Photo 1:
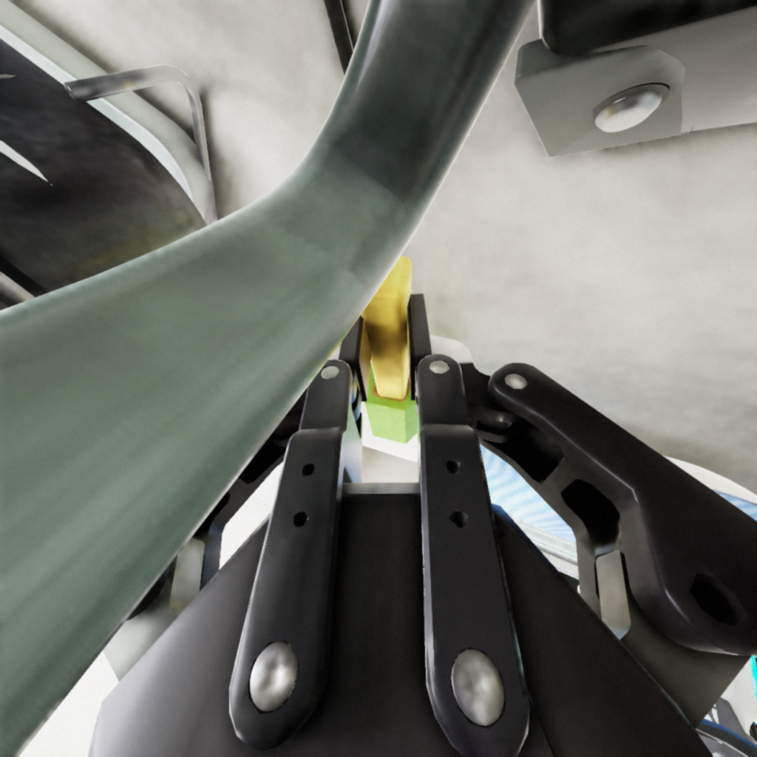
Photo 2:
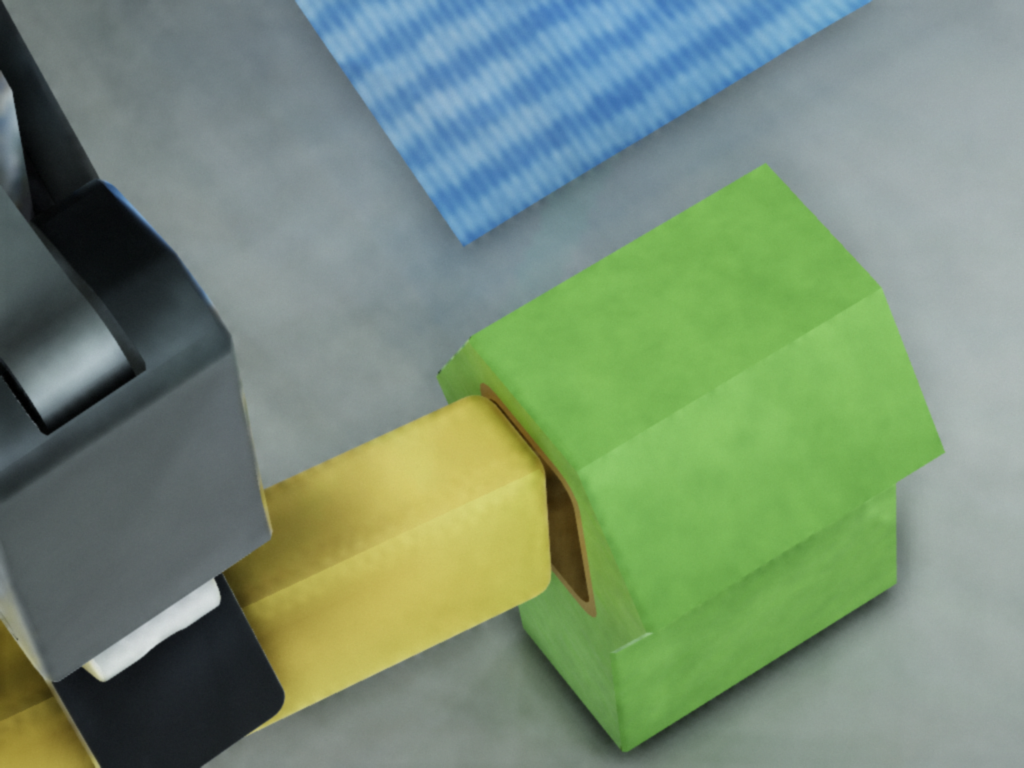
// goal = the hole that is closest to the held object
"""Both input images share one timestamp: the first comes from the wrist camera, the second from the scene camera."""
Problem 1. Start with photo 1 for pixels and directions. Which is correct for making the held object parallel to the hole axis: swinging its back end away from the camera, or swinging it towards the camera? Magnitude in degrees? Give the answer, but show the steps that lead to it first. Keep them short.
Leading end at [394, 381]
50 mm back along its center line: [389, 322]
If it were straight, that would be at [388, 311]
The difference has a component of 9.6 px towards the camera
At about 1.52 px/mm, that's 9.6 / 1.52 = 6.3 mm
Its back end leans asin(6.3 / 50) = 7° that way, so its leading end points away from the camera
Final answer: away, 7°

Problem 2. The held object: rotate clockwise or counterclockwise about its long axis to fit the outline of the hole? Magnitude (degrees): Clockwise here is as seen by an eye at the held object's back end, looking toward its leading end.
clockwise, 5°

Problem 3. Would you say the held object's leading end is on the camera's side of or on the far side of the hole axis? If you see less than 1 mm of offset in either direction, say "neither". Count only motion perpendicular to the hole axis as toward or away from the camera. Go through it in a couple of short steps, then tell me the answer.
Photo 1: leading end at [394, 381], hole at [393, 378]
Photo 2: leading end at [523, 487], hole at [538, 501]
Let g be the gap along the axis, d the offset away from photo 1's camera, and s the offset to the right in photo 1
s ≈ 0.0 mm
In photo 1 it looks -1.7 mm out along the axis: 0.61 g + 0.79 d = -1.7
In photo 2 it looks 0.7 mm out along the axis: 0.97 g + 0.15 d + 0.18 s = 0.7
Solving: g = 1.2 mm, d = -3.1 mm
Final answer: camera's side

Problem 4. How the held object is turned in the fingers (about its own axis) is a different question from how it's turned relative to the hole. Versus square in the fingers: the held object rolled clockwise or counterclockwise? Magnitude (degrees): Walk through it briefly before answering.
Across its leading end, its midline runs from [381, 380] to [407, 383]
Square in the fingers, that would run from [381, 382] to [407, 381]
So it's rolled about 11° clockwise
Final answer: clockwise, 11°

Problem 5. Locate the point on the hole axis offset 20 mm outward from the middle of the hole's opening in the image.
[392, 355]

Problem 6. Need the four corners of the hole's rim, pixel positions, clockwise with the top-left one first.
[385, 360], [413, 365], [403, 399], [372, 393]

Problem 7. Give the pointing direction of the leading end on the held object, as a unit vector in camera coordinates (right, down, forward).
[0.09, 0.51, 0.86]

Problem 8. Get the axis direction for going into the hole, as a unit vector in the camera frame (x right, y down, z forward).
[0.10, 0.61, 0.78]

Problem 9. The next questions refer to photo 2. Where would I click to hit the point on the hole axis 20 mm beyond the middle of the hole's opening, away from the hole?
[395, 588]

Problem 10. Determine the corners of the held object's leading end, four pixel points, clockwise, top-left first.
[485, 382], [552, 462], [559, 590], [495, 510]

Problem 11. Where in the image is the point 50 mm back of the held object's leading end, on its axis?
[141, 666]

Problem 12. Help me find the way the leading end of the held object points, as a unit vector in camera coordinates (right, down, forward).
[0.86, -0.40, 0.32]

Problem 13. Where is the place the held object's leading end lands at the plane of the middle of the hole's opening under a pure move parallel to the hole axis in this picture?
[531, 481]

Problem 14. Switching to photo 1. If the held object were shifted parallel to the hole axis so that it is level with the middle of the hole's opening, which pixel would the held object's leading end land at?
[394, 383]

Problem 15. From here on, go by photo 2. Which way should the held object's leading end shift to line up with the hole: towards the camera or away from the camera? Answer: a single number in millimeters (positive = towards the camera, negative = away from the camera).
-2.0

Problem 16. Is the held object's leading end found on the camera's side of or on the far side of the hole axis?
camera's side
